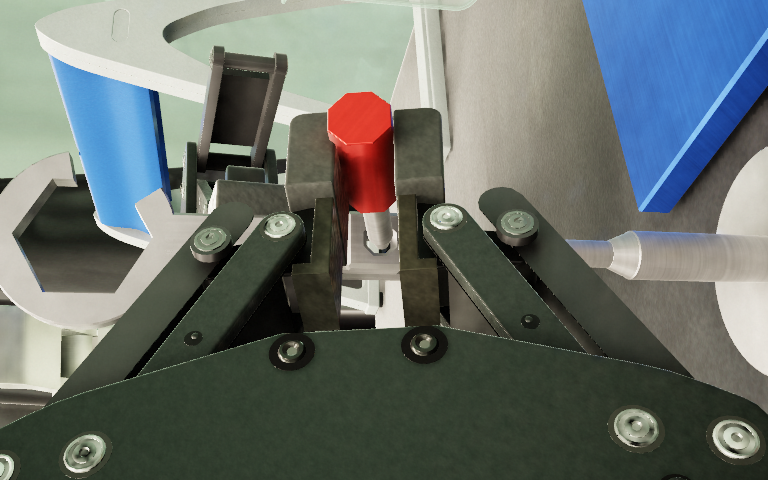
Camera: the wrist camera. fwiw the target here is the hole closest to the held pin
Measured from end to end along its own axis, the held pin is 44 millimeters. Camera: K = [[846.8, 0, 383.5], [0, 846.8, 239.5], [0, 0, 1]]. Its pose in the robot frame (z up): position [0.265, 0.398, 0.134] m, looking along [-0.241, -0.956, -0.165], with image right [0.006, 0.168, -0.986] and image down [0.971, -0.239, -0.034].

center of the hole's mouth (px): [380, 239]
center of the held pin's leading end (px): [382, 244]
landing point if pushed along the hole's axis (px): [379, 246]

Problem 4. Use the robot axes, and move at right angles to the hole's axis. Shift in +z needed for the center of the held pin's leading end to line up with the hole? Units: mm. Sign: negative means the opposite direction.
0.0

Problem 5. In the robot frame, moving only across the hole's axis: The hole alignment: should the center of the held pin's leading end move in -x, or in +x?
-x

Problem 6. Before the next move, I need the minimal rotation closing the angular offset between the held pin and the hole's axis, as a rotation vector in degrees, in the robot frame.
[-16, 0, -13]

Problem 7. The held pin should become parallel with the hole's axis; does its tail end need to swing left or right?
right

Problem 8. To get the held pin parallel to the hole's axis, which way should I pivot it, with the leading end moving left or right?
left

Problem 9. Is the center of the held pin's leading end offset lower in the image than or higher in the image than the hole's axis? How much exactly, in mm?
lower, 1.5 mm

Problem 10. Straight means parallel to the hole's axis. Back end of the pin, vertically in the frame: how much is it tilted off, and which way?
13°, up

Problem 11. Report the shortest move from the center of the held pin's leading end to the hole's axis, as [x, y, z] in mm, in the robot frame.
[-1.5, 0.0, 0.0]

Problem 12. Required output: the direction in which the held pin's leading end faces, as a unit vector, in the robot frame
[0.23, -0.94, -0.24]
